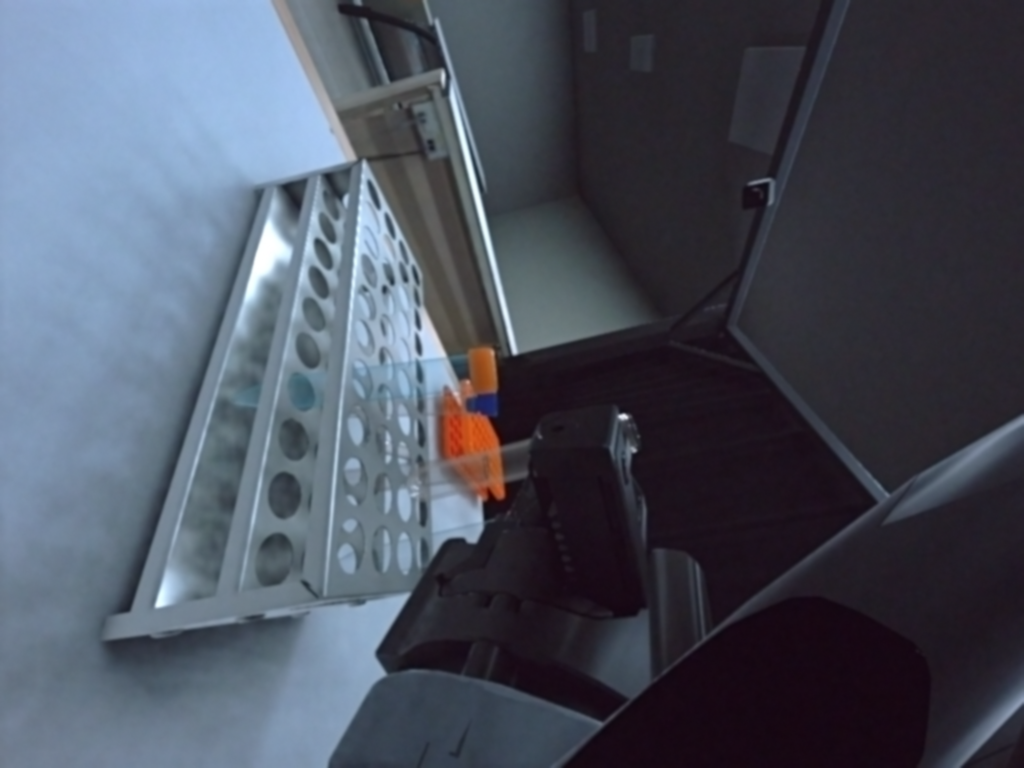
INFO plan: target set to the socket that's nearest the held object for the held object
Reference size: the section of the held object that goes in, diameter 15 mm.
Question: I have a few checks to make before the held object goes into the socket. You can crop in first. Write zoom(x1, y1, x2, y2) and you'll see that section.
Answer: zoom(310, 420, 540, 650)
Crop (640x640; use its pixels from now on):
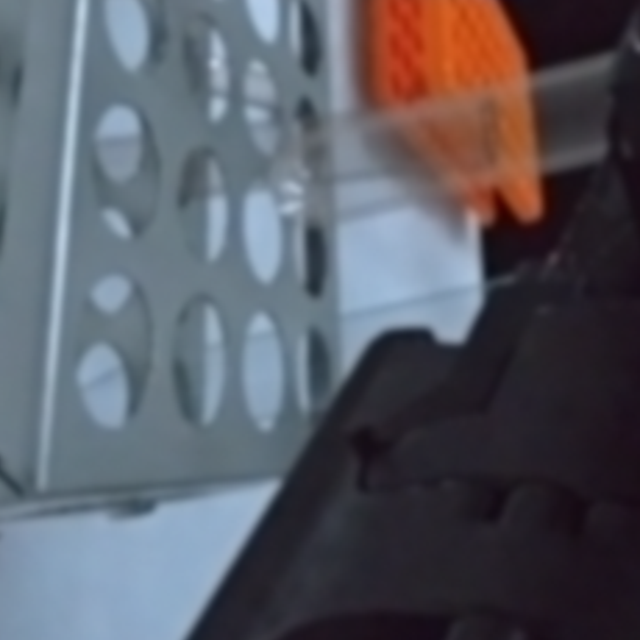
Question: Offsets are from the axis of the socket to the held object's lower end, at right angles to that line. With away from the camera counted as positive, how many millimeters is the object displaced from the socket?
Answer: -1.7 mm
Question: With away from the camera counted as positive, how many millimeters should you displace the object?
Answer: 1.7 mm
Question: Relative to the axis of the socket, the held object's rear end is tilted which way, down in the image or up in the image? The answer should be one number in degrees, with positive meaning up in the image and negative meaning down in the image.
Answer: 3
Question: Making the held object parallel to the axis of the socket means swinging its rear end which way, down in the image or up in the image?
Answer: down
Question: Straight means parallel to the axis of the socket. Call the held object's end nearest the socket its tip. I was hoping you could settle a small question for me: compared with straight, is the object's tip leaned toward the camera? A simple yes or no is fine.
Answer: No
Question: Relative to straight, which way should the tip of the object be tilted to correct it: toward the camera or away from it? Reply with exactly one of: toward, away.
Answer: toward
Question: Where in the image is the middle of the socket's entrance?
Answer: [205, 203]
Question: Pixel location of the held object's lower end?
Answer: [274, 188]
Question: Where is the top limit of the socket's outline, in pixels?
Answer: [200, 145]
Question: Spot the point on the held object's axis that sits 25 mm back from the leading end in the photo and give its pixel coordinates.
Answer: [422, 152]
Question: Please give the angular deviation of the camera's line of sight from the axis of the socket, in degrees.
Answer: 64°
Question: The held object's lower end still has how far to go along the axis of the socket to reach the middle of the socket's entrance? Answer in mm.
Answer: 12.4 mm
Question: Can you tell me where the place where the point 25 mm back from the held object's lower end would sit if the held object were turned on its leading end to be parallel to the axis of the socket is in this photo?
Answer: [427, 160]
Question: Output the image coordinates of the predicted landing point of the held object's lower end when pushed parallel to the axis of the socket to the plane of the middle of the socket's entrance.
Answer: [200, 202]
